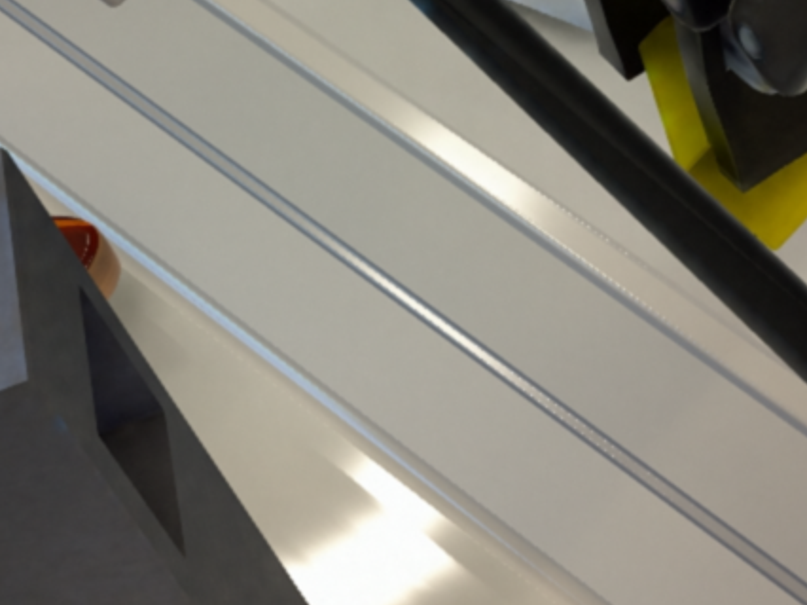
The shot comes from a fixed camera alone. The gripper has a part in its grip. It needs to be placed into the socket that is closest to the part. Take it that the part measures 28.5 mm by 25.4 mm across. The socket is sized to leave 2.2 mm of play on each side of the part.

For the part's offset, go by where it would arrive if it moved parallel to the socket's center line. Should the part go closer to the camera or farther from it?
Closer
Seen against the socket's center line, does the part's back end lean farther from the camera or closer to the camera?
closer
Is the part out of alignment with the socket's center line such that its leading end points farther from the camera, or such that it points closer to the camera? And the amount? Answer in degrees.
farther, 13 degrees
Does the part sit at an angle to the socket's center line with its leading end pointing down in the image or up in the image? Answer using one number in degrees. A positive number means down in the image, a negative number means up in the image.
8
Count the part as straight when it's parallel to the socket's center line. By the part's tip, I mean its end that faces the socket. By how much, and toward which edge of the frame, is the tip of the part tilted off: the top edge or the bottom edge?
8° toward the bottom edge
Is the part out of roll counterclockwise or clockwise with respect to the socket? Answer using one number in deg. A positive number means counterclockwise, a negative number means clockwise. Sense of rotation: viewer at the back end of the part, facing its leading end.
10
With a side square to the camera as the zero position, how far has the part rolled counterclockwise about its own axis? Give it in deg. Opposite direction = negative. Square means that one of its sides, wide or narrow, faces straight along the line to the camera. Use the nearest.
-35
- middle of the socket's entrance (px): (132, 422)
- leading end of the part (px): (703, 145)
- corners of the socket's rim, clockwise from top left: (77, 281), (164, 410), (186, 561), (97, 434)
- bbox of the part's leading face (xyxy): [631, 34, 773, 254]
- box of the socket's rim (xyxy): [77, 281, 186, 561]
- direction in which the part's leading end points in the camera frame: [-0.80, 0.44, 0.41]
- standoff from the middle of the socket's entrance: 91.3 mm
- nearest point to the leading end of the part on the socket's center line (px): (723, 207)
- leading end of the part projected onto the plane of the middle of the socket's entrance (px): (116, 361)
